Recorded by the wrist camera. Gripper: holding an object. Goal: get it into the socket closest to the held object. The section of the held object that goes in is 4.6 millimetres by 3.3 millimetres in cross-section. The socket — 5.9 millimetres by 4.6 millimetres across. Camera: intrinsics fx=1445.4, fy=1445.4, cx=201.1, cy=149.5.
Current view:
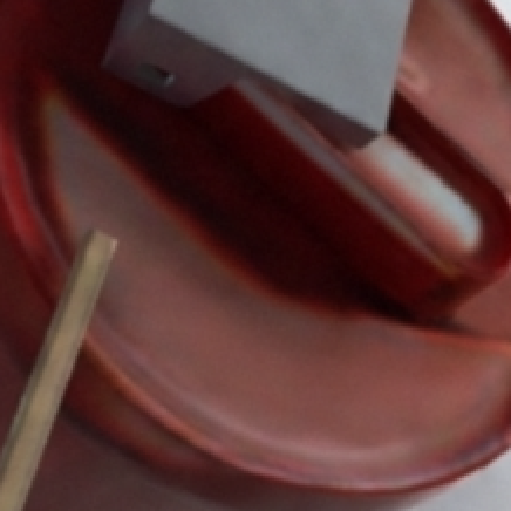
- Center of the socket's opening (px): (153, 75)
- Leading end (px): (100, 238)
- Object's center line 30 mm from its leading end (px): (38, 411)
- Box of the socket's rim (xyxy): [132, 62, 173, 89]
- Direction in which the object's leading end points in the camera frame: [0.24, -0.74, 0.63]
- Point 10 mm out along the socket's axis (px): (138, 124)
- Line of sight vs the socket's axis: 54°
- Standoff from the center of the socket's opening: 33 mm
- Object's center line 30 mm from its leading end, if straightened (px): (41, 422)
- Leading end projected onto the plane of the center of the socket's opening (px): (155, 68)
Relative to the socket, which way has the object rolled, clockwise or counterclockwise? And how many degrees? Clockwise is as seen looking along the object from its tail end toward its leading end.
Unclear from this view: probably between 8° clockwise and 25° counterclockwise. A closer look or another angle would help.
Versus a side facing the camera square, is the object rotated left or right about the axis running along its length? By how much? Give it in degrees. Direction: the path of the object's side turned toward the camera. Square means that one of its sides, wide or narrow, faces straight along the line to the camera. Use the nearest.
Can't tell exactly from this view: somewhere between 4° left and 30° right. I'd look again from closer, or from another side.
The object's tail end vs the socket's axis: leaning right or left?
Left
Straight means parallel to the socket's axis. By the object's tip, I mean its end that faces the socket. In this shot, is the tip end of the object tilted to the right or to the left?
It's tilted to the right.
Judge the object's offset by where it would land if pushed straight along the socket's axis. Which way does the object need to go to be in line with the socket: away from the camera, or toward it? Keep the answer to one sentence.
It needs to go away from the camera.
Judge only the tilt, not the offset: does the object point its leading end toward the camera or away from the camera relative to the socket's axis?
Away
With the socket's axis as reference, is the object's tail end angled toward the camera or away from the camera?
Toward
